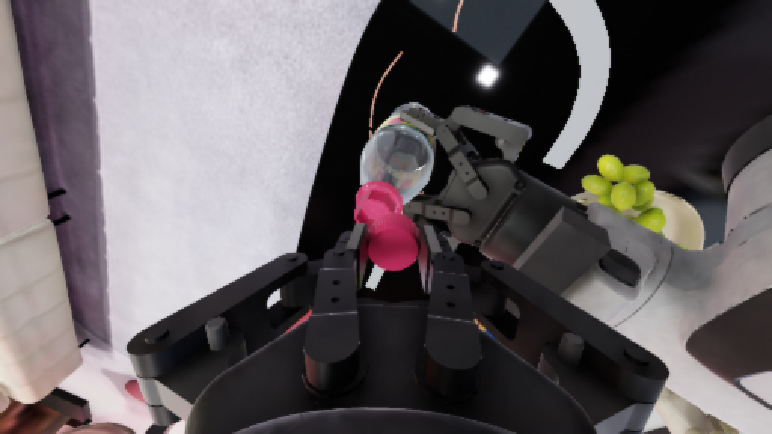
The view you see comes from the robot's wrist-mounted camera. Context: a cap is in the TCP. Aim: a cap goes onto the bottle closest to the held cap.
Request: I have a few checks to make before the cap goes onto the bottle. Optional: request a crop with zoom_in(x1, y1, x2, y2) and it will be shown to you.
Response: zoom_in(300, 150, 460, 310)
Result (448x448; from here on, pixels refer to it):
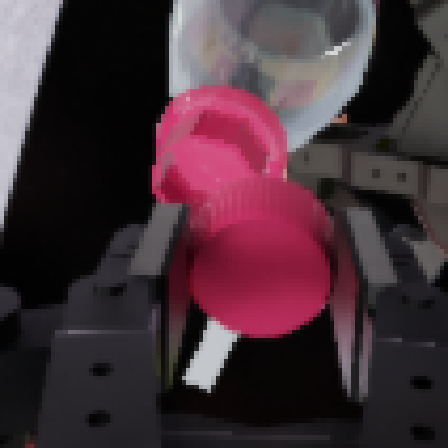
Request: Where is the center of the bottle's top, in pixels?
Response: (205, 184)
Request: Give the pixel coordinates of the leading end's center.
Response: (262, 239)
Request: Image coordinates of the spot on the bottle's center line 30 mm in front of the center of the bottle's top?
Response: (169, 267)
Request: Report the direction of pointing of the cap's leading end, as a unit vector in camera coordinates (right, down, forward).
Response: [0.04, -0.43, 0.90]
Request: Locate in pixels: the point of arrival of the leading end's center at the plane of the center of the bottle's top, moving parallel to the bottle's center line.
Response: (267, 222)
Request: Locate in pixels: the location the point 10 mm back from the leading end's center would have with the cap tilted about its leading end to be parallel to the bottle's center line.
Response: (254, 267)
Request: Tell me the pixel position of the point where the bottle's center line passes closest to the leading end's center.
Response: (198, 200)
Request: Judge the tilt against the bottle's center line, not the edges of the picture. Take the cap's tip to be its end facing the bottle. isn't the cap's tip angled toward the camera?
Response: no
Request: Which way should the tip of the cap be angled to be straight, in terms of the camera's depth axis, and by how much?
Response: Toward the camera, 8°
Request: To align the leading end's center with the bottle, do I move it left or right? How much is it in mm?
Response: 16 mm left
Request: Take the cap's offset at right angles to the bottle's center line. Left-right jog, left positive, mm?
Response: 16 mm
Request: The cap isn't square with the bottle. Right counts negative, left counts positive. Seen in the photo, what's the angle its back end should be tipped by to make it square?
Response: 6°
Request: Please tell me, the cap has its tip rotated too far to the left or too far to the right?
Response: Too far to the left.
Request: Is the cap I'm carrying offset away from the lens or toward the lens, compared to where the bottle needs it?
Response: It's offset away from the lens.
